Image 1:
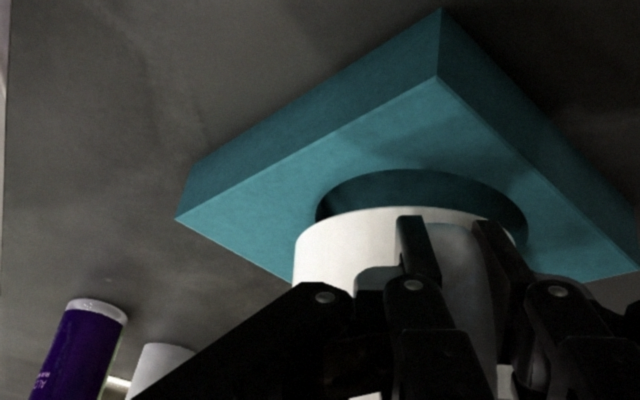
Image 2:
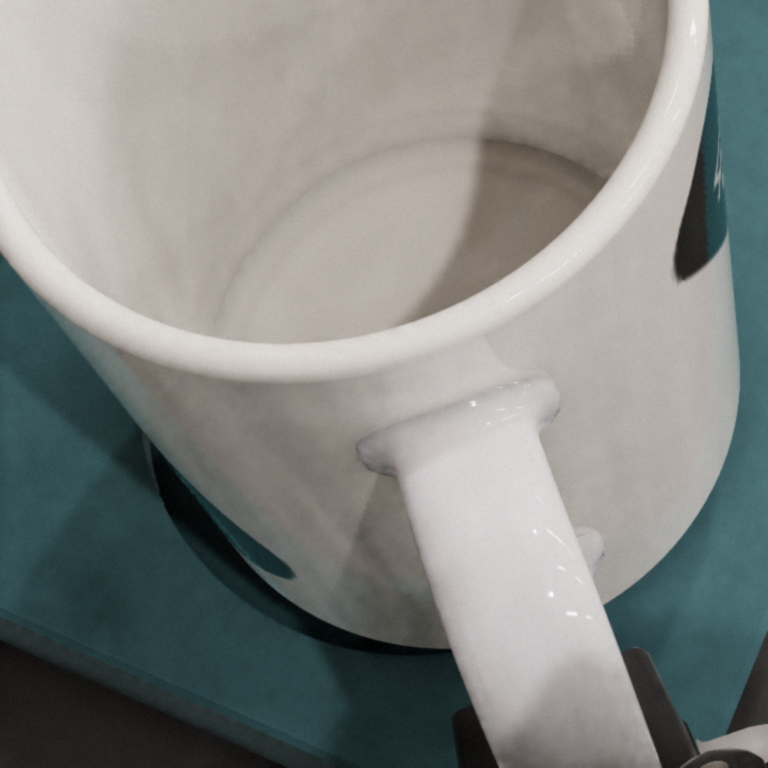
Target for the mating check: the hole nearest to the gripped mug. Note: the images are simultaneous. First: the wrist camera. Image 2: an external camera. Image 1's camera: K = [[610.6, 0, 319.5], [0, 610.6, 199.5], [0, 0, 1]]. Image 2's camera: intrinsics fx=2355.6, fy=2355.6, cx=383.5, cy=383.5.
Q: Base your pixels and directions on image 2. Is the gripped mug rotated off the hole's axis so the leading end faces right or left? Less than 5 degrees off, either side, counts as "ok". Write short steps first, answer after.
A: Leading end at (459, 383)
50 mm back along its center line: (400, 238)
If it were straight, that would be at (459, 267)
The difference has a component of 57.2 px left
At about 7.56 px/mm, that's 57.2 / 7.56 = 7.6 mm
Its back end leans asin(7.6 / 50) = 9° that way, so its leading end points right
Answer: Right

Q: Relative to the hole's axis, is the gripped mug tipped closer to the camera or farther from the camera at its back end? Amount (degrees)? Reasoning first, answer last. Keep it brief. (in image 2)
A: Leading end at (459, 383)
50 mm back along its center line: (400, 238)
If it were straight, that would be at (459, 267)
The difference has a component of 34.0 px farther from the camera
At about 7.07 px/mm, that's 34.0 / 7.07 = 4.8 mm
Its back end leans asin(4.8 / 50) = 6° that way, so its leading end points closer to the camera
Answer: Farther, 6 degrees

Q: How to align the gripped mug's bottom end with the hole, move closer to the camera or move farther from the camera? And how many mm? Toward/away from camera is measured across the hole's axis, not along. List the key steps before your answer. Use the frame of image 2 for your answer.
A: Image 2: leading end at (459, 383), hole at (410, 386)
Image 1: leading end at (402, 250), hole at (418, 232)
Let g be the gap along the axis, d the offset away from image 2's camera, and s the offset to the right in image 2
s ≈ 7.6 mm
In image 2 it looks -0.1 mm out along the axis: 0.31 g + 0.95 d - 0.03 s = -0.1
In image 1 it looks 7.4 mm out along the axis: 0.85 g + 0.48 d - 0.21 s = 7.4
Solving: g = 12.9 mm, d = -4.1 mm
Answer: Farther, 4.1 mm

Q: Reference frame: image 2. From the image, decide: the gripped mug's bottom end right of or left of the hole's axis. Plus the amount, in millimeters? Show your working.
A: Leading end at (459, 383), hole at (410, 386)
Gap along the axis ≈ 12.7 mm
Pushed straight in, it lands at (460, 408)
Its miss has a component of 48.4 px right
Scale that way ≈ 6.35 px/mm
Offset = 48.4 / 6.35 = 7.6 mm
Answer: Right, 7.6 mm
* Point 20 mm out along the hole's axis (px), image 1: (414, 275)
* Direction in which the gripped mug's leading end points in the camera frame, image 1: [0.04, -0.90, 0.43]
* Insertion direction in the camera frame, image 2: [0.03, 0.31, 0.95]
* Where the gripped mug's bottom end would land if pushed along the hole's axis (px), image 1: (405, 222)

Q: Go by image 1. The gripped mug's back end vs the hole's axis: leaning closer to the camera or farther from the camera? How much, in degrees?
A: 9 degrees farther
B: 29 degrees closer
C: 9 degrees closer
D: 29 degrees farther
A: A
